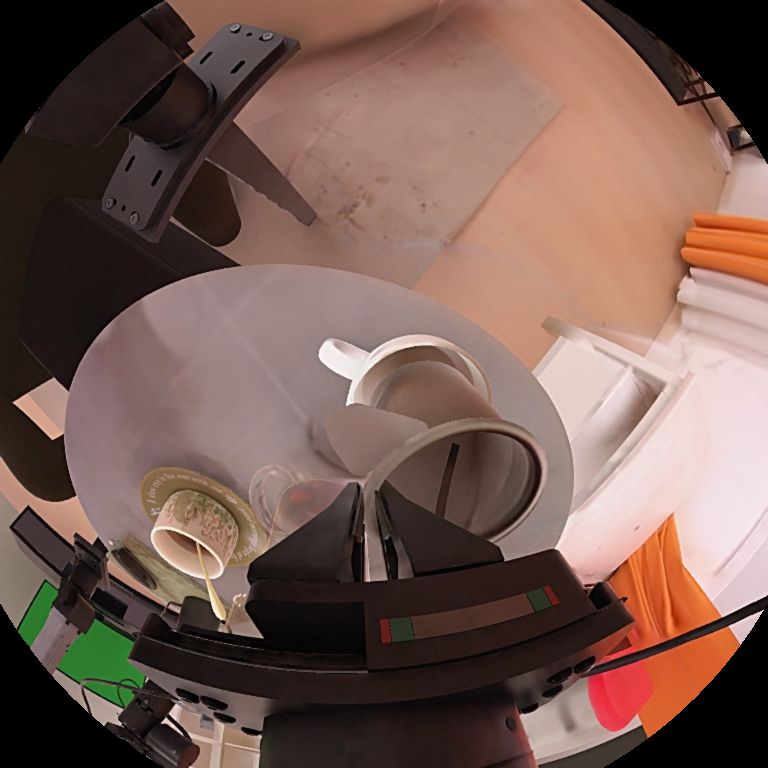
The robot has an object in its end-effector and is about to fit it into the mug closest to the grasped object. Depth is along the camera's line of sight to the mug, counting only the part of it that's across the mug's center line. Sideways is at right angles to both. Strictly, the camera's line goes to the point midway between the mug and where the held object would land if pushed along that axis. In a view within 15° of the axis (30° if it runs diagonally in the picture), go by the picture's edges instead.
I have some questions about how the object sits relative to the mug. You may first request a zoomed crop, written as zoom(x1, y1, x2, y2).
zoom(250, 300, 540, 590)
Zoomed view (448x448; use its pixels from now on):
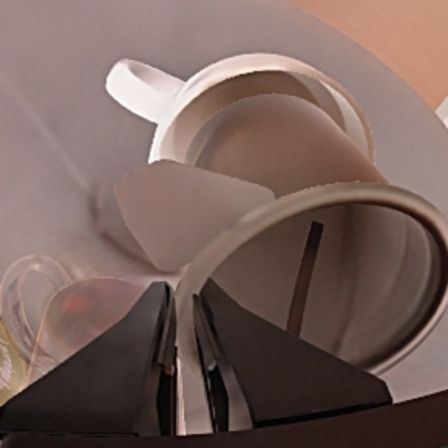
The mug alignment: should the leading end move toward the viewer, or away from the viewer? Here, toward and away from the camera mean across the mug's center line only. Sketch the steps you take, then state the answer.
Leading end at (266,173), mug at (266,178)
Gap along the axis ≈ 3.6 mm
Pushed straight in, it lands at (265,169)
Its miss has a component of 8.7 px toward the viewer
Scale that way ≈ 2.02 px/mm
Offset = 8.7 / 2.02 = 4.3 mm
So: Away
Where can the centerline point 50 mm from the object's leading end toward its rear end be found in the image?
(295,244)
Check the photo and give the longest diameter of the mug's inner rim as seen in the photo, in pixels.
221 px
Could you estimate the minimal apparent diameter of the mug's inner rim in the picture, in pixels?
192 px
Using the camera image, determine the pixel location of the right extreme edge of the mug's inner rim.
(367,135)
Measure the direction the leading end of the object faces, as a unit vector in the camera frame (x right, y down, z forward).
[-0.08, -0.39, 0.92]
